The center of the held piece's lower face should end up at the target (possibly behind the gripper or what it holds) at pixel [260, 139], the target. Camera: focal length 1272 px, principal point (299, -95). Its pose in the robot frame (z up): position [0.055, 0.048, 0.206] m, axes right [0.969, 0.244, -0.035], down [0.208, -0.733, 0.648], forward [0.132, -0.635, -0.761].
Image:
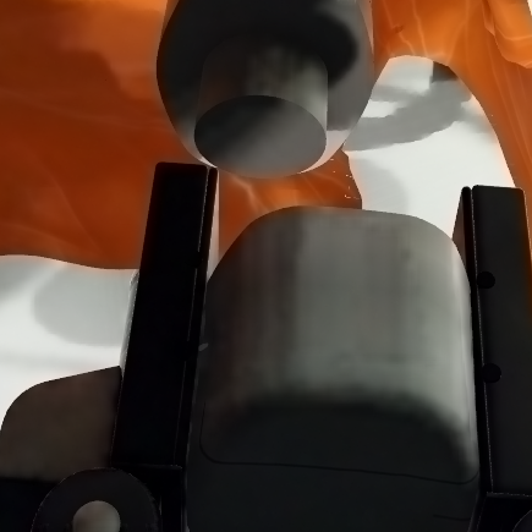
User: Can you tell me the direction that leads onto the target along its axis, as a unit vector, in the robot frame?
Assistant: [0.00, 0.00, -1.00]
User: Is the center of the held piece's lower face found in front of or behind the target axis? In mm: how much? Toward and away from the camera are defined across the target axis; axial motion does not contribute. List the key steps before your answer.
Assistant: Leading end at (334, 326), target at (260, 139)
Gap along the axis ≈ 32.3 mm
Pushed straight on, it lands at (337, 107)
Its miss has a component of 35.9 px toward the viewer
Scale that way ≈ 4.83 px/mm
Offset = 35.9 / 4.83 = 7.4 mm
Answer: In front, 7.4 mm
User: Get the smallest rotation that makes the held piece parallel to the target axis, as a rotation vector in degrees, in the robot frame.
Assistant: [-1, 0, 0]
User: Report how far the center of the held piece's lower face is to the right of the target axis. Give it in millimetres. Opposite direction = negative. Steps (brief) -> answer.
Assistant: Leading end at (334, 326), target at (260, 139)
Gap along the axis ≈ 32.3 mm
Pushed straight on, it lands at (337, 107)
Its miss has a component of 76.3 px to the right
Scale that way ≈ 7.43 px/mm
Offset = 76.3 / 7.43 = 10.3 mm
Answer: +10.3
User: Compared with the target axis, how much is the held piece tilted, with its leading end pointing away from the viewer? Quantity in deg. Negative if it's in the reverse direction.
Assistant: 0
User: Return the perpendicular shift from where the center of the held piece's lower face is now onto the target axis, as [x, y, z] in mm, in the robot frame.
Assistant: [-8.4, -9.5, 0.0]
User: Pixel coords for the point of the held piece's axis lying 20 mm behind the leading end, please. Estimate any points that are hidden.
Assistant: (329, 504)
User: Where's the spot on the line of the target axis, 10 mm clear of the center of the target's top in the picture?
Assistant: (255, 199)
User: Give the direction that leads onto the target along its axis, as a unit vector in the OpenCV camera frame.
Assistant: [0.04, -0.65, 0.76]
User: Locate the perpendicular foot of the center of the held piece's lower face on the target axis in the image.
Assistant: (243, 356)
